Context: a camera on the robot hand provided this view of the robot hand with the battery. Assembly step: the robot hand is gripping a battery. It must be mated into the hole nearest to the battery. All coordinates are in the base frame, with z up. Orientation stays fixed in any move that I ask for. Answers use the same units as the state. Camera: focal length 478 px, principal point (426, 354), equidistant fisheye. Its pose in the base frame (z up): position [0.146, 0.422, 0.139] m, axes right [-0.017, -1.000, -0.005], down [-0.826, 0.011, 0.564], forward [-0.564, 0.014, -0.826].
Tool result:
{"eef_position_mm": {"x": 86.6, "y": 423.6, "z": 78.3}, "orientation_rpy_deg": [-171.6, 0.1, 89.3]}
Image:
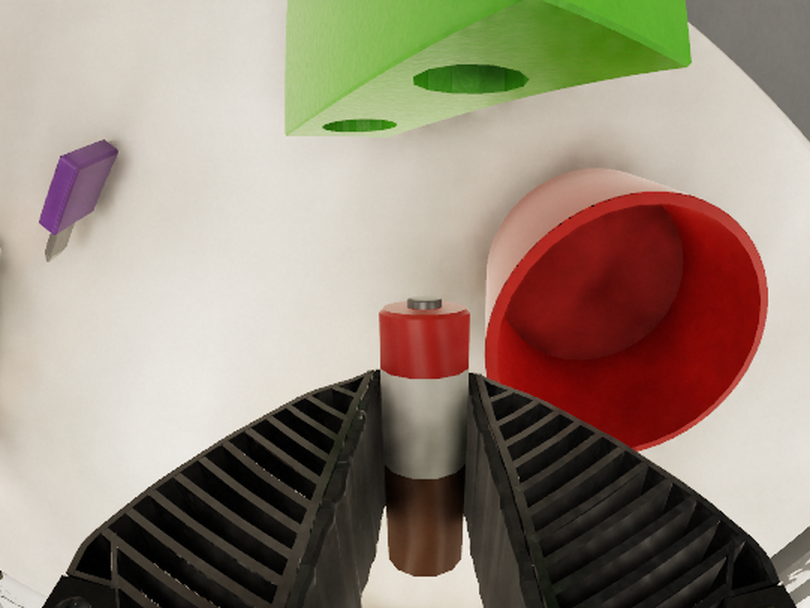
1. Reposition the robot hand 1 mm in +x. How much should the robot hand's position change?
{"x": 1.0, "y": 0.0, "z": 0.0}
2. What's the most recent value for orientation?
[-171.6, 0.1, 89.3]
